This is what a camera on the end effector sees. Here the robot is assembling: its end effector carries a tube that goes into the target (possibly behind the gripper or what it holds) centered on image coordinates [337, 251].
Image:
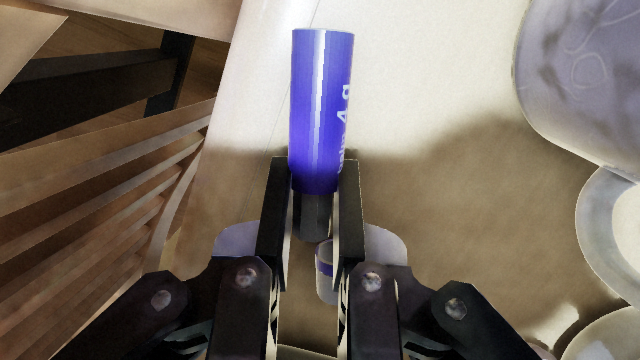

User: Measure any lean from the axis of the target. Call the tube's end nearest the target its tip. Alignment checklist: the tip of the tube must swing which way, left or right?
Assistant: right

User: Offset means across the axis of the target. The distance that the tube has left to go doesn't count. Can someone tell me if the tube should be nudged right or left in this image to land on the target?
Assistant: It should be nudged right.

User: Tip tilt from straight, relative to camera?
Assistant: 4° toward the camera.

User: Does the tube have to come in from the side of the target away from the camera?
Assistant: No
